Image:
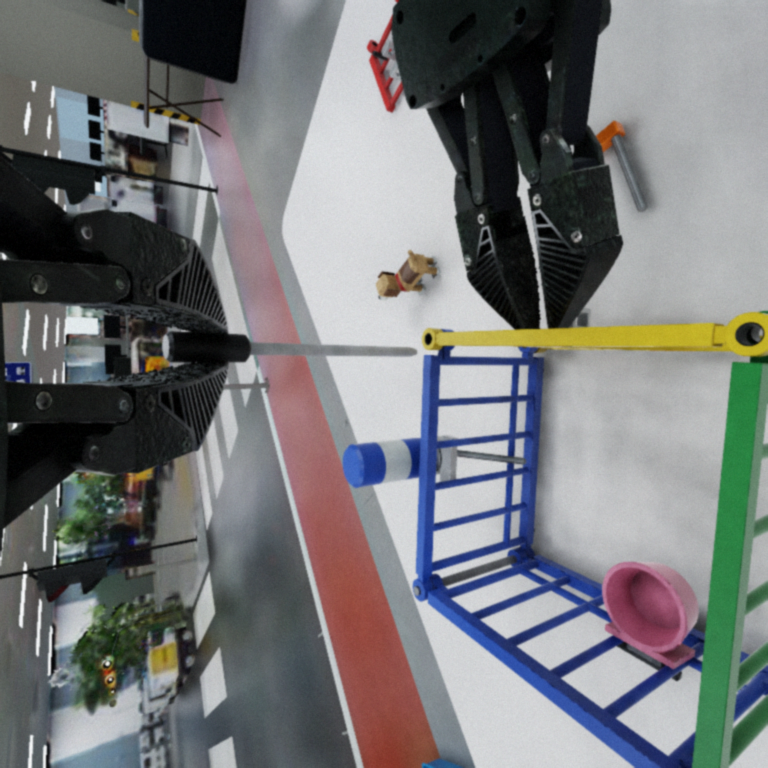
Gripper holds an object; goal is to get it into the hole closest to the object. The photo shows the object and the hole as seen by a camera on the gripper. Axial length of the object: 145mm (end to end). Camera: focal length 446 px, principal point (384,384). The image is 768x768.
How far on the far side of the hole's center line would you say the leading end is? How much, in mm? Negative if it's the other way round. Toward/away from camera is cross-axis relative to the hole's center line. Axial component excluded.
+1.3
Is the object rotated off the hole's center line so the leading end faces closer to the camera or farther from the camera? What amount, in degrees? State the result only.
farther, 8.6 degrees
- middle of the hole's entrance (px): (428,339)
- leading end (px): (415,352)
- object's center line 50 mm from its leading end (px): (350,350)
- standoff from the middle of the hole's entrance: 8.5 mm
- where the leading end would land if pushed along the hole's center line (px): (426,352)
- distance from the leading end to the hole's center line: 8.5 mm
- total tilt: 8.6 degrees
